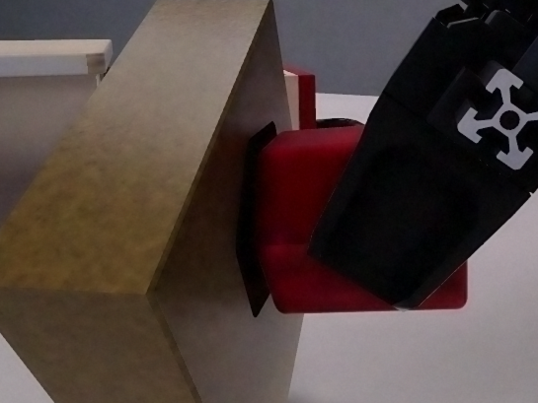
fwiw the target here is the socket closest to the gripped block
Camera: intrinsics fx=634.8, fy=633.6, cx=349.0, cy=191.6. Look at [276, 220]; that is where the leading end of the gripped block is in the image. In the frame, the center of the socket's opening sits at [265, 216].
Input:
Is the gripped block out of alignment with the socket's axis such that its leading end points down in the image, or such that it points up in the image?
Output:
down
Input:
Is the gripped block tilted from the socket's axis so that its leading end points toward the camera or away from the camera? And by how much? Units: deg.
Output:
1° away
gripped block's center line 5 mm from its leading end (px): [297, 219]
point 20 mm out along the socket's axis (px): [350, 219]
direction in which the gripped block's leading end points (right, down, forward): [-0.99, 0.05, 0.13]
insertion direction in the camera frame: [-0.99, -0.03, 0.12]
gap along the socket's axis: 2.9 mm
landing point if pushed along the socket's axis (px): [264, 219]
